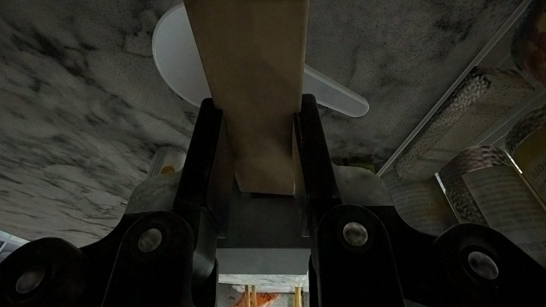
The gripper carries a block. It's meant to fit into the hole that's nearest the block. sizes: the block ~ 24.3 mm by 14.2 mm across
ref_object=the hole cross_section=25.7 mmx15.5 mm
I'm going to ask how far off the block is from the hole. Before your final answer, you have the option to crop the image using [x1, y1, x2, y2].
[120, 0, 400, 280]
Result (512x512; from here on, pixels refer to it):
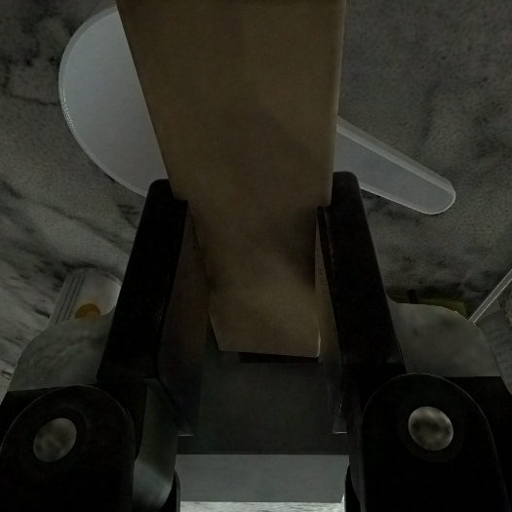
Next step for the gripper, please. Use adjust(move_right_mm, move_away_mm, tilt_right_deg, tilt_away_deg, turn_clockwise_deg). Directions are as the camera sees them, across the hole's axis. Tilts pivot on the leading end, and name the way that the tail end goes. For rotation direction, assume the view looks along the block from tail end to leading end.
adjust(0.2, 1.6, -1, -1, -5)
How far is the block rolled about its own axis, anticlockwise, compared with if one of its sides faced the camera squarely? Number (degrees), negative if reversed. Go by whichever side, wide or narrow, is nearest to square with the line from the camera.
-11
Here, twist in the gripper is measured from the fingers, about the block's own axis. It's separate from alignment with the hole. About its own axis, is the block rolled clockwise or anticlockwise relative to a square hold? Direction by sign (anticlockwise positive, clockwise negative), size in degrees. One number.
-8
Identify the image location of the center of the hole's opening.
(273, 336)
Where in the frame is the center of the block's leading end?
(271, 330)
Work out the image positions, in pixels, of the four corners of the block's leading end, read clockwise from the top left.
(229, 304), (321, 310), (319, 359), (218, 351)
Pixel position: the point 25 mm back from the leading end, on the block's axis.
(265, 265)
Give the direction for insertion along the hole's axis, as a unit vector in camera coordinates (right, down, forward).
[0.05, 0.61, 0.79]
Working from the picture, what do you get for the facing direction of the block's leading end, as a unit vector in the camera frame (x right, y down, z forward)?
[0.04, 0.62, 0.78]
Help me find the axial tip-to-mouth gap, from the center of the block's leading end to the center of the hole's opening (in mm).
5.7 mm
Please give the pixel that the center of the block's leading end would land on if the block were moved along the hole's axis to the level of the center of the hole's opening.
(273, 341)
